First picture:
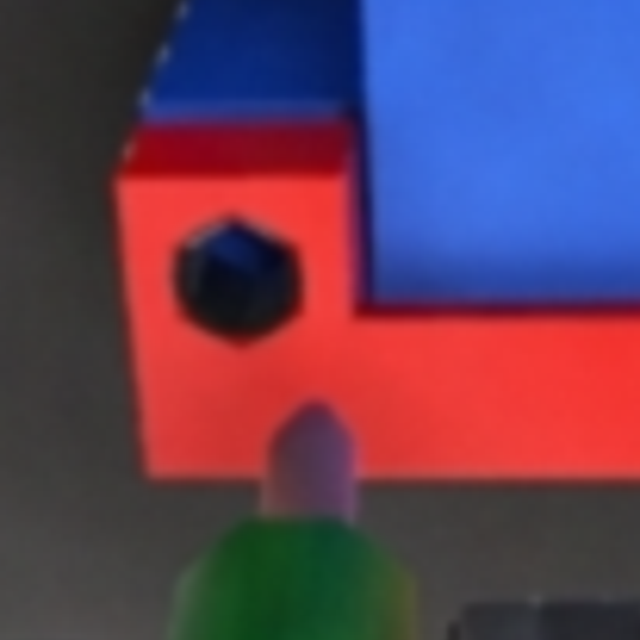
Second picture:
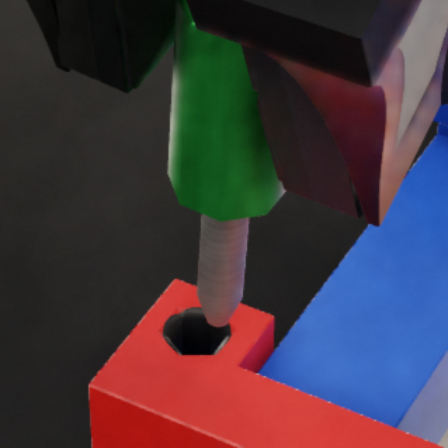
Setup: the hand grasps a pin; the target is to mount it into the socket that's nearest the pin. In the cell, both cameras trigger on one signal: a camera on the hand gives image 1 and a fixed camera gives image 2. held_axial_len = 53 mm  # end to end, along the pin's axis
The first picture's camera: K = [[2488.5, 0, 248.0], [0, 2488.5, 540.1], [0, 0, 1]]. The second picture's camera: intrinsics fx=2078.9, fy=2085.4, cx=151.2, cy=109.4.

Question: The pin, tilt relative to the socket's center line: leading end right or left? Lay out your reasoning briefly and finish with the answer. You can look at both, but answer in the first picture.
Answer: Leading end at [315, 417]
20 mm back along its center line: [301, 575]
If it were straight, that would be at [282, 575]
The difference has a component of 19.0 px right
At about 16.36 px/mm, that's 19.0 / 16.36 = 1.2 mm
Its tail end leans asin(1.2 / 20) = 3° that way, so its leading end points left
=> left
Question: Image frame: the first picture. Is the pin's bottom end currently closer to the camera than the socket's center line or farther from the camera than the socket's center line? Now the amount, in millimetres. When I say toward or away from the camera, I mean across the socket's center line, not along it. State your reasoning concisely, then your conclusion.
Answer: The first picture: leading end at [315, 417], socket at [237, 280]
The second picture: leading end at [217, 320], socket at [197, 330]
Let g be the gap along the axis, d the offset away from the first picture's camera, and s the offset to the right in the first picture
s ≈ 7.5 mm
In the first picture it looks 7.4 mm out along the axis: 0.45 g + 0.89 d - 0.04 s = 7.4
In the second picture it looks 1.3 mm out along the axis: 0.72 g - 0.49 d - 0.5 s = 1.3
Solving: g = 9.6 mm, d = 3.8 mm
=> farther, 3.8 mm
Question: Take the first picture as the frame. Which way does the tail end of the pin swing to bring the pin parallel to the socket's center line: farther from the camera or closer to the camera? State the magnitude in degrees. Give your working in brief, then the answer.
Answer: If it were straight, the pin would be seen about 29° from end-on
It's seen about 29° from end-on
Its tail end leans 29 - 29 = 0°
=> 0°
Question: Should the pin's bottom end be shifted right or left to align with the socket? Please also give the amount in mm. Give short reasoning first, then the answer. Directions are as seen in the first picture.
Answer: Leading end at [315, 417], socket at [237, 280]
Gap along the axis ≈ 9.7 mm
Pushed straight in, it lands at [329, 351]
Its miss has a component of 106.7 px right
Scale that way ≈ 14.13 px/mm
Offset = 106.7 / 14.13 = 7.6 mm
=> left, 7.6 mm
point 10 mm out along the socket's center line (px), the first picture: [218, 345]
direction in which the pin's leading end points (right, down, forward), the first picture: [0.06, -0.53, 0.85]
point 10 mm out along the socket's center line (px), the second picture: [197, 277]
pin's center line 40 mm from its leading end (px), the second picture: [235, 85]
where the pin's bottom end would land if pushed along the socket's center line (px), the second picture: [217, 372]
